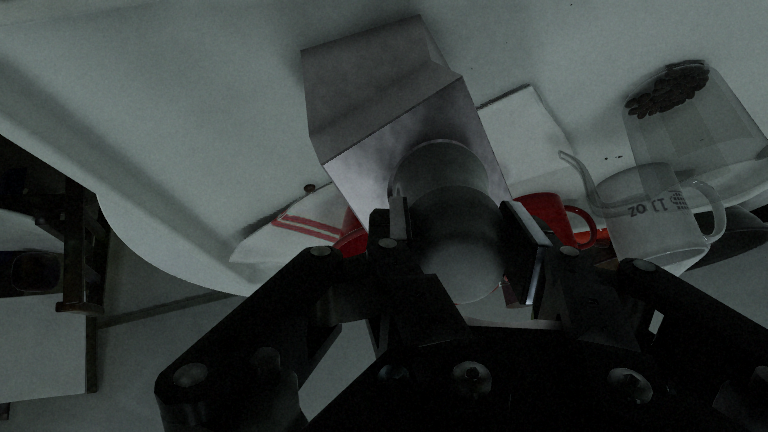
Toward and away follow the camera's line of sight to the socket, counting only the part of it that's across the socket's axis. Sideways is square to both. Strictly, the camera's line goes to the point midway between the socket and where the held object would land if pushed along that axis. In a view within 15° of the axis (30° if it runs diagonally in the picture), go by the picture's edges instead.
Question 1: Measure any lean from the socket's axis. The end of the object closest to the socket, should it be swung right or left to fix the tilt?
It should be swung left.
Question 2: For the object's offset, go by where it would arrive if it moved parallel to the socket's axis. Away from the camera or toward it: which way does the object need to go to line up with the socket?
away
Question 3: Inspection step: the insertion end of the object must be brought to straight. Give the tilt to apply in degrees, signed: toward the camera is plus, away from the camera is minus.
12°
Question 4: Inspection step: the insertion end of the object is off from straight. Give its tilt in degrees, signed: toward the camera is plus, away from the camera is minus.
-12°
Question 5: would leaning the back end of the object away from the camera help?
yes
